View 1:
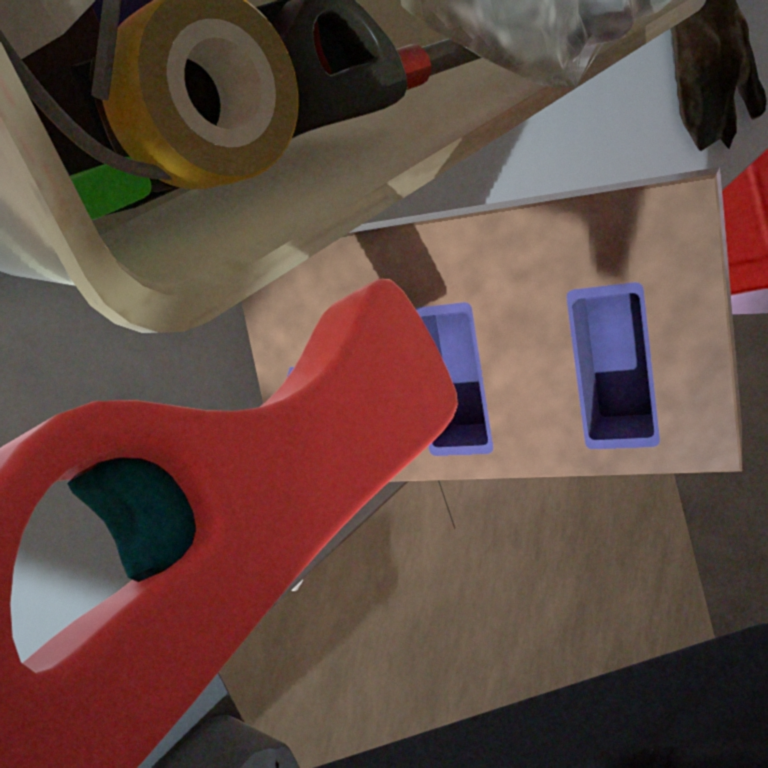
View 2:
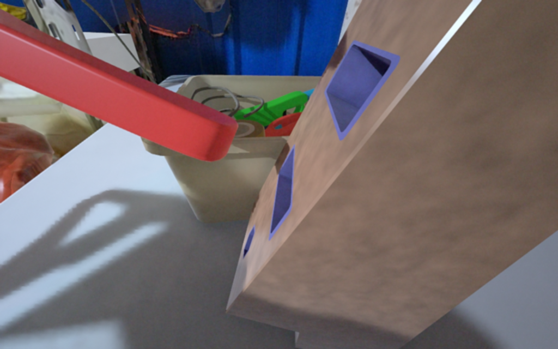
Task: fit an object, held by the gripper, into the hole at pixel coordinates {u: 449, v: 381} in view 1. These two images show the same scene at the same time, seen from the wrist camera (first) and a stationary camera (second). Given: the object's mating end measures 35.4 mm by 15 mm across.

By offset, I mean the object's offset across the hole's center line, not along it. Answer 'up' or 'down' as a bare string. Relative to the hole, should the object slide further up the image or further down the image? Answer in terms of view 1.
down
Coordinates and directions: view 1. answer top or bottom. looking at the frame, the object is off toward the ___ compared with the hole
top
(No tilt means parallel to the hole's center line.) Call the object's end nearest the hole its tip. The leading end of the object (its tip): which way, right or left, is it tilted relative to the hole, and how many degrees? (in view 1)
Left, 2°
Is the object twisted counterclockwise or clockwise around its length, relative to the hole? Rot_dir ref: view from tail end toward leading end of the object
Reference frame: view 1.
Counterclockwise
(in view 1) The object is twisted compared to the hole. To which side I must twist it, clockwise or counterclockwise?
Clockwise
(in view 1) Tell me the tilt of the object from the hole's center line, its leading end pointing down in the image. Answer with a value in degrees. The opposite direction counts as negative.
0
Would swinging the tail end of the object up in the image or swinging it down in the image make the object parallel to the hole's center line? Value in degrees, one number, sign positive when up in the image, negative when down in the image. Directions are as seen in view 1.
0
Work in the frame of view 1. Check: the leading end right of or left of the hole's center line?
Left
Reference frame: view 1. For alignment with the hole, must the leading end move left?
No
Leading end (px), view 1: (407, 349)
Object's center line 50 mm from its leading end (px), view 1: (320, 415)
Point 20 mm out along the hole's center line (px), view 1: (425, 403)
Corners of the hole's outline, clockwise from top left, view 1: (410, 317), (468, 311), (489, 445), (432, 447)
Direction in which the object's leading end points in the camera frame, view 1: [0.34, -0.28, 0.90]
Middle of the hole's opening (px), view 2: (283, 185)
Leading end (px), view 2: (232, 141)
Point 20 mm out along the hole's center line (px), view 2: (235, 166)
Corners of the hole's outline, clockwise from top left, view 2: (293, 147), (290, 206), (270, 235), (279, 172)
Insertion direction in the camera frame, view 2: [0.91, 0.37, 0.18]
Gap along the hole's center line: 25.8 mm
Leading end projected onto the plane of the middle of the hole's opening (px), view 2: (285, 164)
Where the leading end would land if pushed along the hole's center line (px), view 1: (440, 326)
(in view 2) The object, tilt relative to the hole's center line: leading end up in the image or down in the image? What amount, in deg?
Down, 1°
